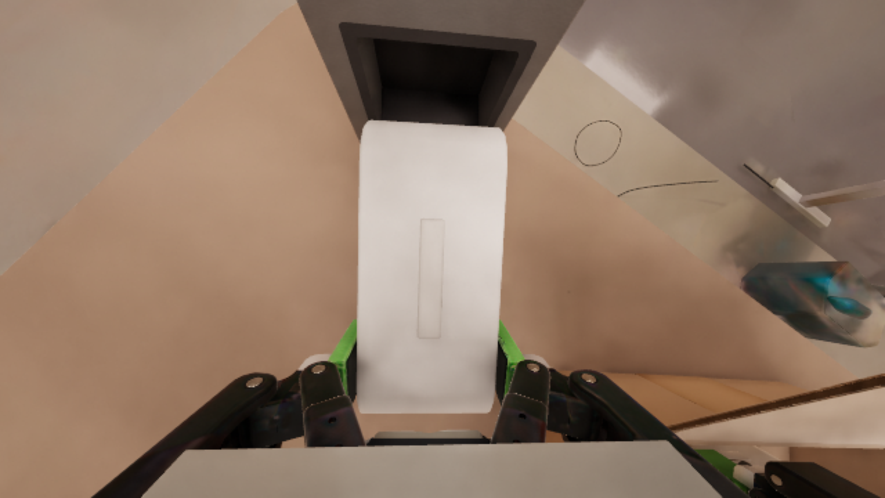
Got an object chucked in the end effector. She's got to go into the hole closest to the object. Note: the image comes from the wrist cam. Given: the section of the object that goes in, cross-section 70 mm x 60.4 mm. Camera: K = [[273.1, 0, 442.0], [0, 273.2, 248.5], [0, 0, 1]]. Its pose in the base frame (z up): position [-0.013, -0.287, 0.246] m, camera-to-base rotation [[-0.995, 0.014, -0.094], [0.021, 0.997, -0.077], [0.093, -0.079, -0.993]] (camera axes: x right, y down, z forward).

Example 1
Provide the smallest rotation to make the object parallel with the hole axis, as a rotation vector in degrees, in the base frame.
[9, 0, 0]

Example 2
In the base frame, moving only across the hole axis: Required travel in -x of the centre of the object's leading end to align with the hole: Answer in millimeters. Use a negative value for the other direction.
-0.2

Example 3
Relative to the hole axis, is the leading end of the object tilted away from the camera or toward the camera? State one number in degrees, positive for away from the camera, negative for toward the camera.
-9

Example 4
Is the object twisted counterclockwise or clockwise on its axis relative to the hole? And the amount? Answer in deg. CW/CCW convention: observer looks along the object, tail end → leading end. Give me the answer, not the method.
counterclockwise, 2°

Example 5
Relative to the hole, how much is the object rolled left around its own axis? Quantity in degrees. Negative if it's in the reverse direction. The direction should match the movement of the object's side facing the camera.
2

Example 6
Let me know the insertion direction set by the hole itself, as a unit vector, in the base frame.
[-0.04, -1.00, 0.00]

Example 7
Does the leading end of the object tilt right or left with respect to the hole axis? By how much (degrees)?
right, 1°

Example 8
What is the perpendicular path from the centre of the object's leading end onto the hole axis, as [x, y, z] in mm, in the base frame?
[0.2, 0.0, 0.2]

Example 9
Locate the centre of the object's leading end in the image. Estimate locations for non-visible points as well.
[434, 136]

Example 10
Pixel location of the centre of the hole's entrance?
[434, 102]

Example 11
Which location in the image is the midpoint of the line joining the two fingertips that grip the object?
[427, 332]

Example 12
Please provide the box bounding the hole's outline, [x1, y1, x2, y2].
[354, 36, 521, 140]

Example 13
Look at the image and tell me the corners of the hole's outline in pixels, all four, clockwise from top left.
[354, 36], [521, 51], [478, 140], [380, 134]

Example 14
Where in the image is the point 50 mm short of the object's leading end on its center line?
[430, 232]

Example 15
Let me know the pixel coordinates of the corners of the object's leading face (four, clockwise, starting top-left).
[366, 116], [501, 124], [482, 151], [382, 145]

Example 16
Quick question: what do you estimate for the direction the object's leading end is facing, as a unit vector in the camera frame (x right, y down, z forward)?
[0.04, -1.00, -0.08]

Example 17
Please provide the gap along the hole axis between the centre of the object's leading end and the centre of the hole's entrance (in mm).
18.3 mm

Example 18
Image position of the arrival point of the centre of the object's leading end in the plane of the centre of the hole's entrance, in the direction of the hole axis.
[434, 103]

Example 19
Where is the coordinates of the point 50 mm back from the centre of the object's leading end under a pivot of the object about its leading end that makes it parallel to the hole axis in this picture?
[432, 232]
